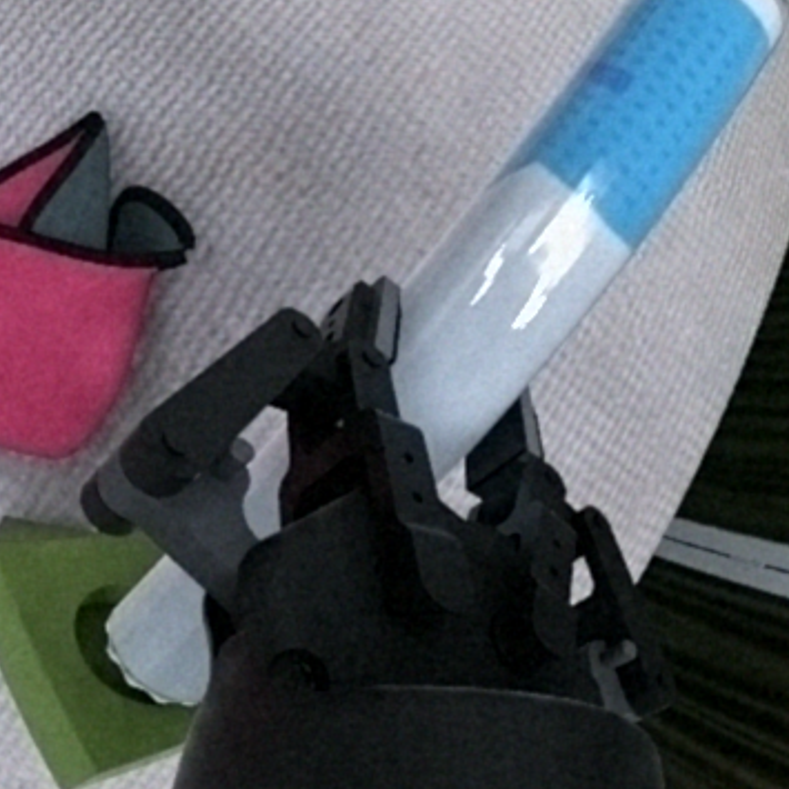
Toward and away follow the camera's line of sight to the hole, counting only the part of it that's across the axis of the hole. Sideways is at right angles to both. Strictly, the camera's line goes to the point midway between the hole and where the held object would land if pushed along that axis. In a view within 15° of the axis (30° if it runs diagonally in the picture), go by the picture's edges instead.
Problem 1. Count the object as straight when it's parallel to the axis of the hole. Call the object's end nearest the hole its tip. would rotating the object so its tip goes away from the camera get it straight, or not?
yes
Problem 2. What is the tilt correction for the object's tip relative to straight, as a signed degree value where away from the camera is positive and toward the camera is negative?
+8°
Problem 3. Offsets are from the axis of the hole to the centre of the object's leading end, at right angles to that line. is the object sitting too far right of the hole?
yes
